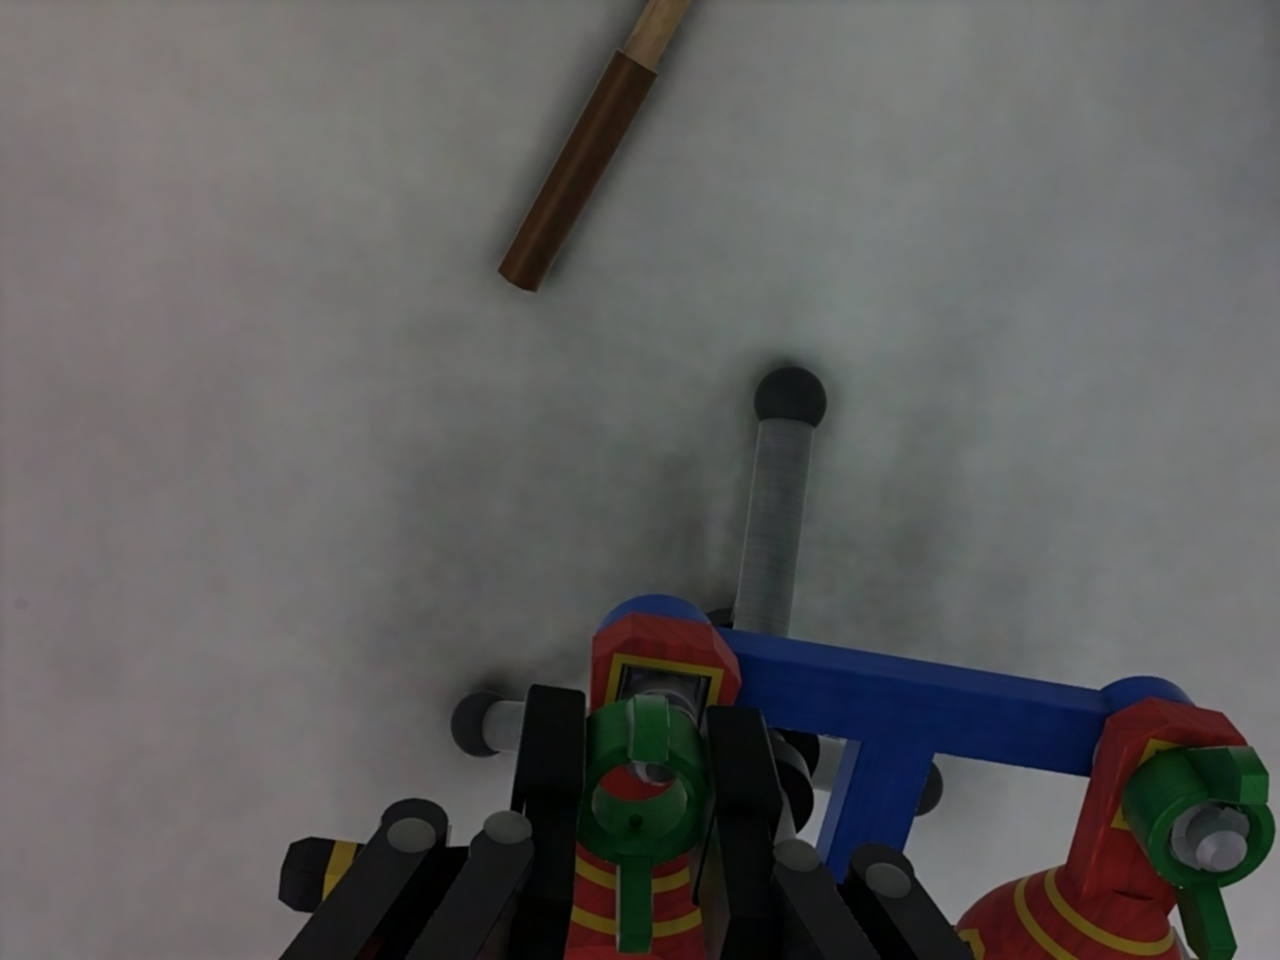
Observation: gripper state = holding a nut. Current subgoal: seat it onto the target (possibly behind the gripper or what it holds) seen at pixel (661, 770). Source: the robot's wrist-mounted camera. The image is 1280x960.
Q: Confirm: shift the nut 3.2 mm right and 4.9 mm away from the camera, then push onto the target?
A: No. Swing the nut's back end 2° away from the camera, pivoting on its leading end. Then make that move, and push it straight on.
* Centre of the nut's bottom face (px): (636, 756)
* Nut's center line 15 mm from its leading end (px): (641, 829)
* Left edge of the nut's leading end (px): (566, 761)
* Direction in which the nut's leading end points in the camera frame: [-0.04, -0.36, 0.93]
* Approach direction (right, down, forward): [-0.03, -0.39, 0.92]
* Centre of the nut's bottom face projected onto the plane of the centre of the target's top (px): (635, 741)
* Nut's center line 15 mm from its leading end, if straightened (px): (639, 833)
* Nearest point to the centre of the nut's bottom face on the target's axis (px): (662, 786)
